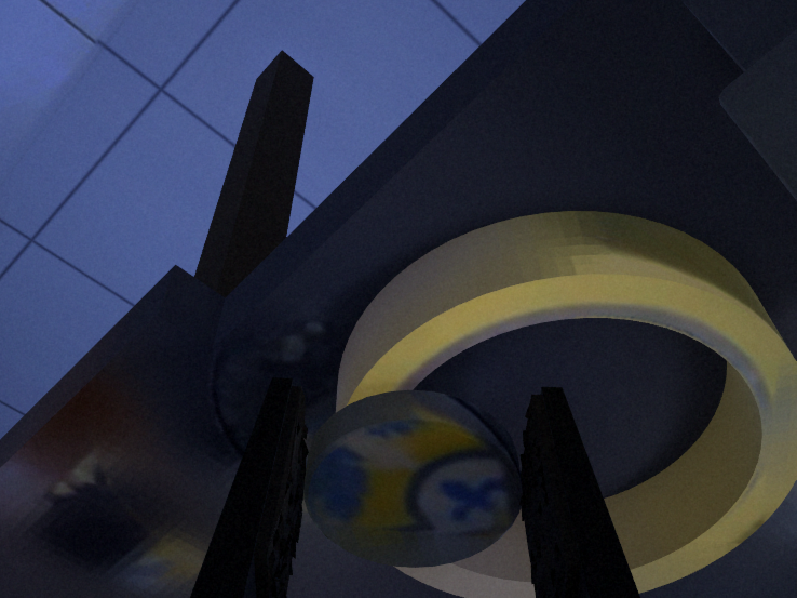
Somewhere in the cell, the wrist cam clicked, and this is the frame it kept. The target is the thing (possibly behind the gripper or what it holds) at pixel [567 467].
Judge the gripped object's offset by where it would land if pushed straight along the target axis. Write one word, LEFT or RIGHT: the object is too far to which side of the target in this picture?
LEFT
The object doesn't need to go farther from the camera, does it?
Yes, it does.
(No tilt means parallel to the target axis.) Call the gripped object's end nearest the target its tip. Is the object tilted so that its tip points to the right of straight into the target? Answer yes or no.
yes
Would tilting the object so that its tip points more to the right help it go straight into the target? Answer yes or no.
no
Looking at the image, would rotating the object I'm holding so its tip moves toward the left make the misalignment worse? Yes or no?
No
